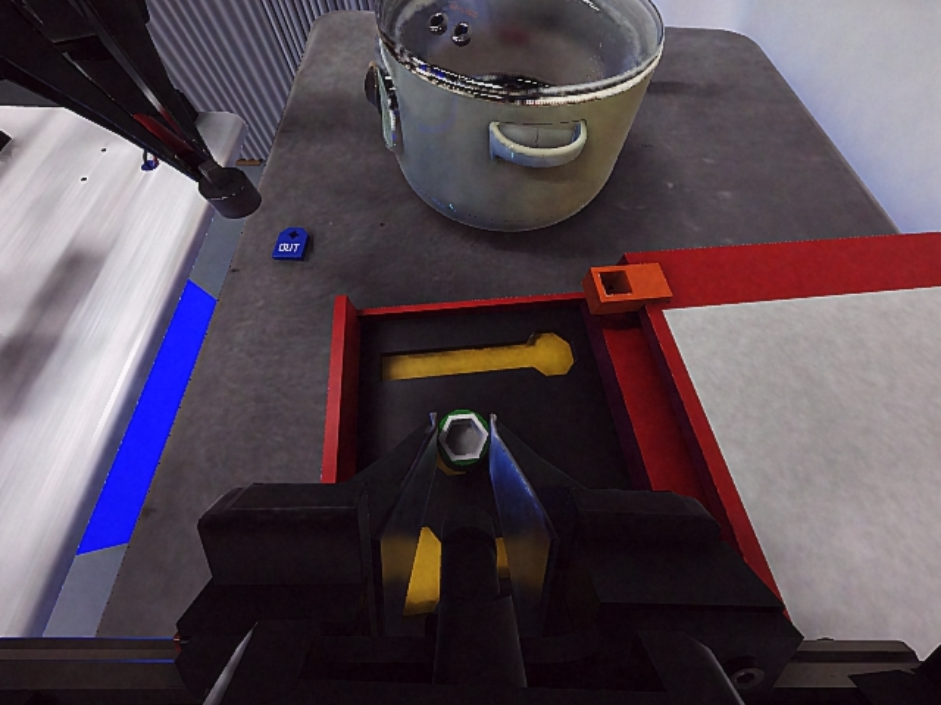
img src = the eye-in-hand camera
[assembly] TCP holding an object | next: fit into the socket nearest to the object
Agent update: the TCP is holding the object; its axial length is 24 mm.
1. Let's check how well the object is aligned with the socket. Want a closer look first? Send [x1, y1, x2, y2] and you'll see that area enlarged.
[410, 390, 560, 540]
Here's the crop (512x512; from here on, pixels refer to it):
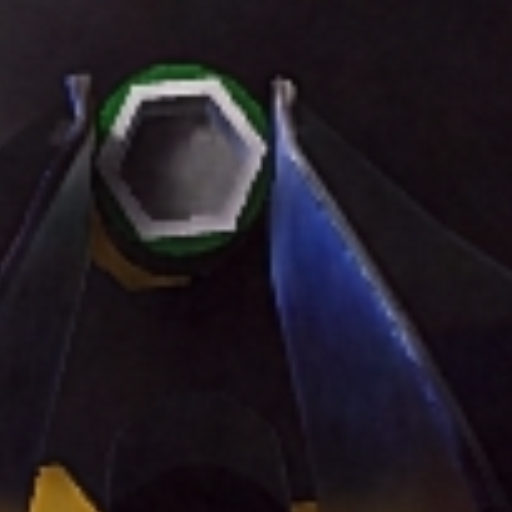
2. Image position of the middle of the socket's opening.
(155, 195)
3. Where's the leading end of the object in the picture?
(176, 191)
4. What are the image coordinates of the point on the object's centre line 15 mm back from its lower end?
(179, 170)
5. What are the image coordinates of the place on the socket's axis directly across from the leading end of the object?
(155, 191)
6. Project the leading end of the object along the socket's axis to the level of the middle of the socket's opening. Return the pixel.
(176, 195)
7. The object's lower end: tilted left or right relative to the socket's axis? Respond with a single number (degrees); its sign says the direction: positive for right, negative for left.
-1
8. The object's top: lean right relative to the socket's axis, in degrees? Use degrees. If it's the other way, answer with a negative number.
1
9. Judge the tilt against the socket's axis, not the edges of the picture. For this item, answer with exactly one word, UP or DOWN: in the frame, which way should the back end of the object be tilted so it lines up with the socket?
DOWN
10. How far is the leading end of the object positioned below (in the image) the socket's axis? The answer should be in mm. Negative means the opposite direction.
0.1
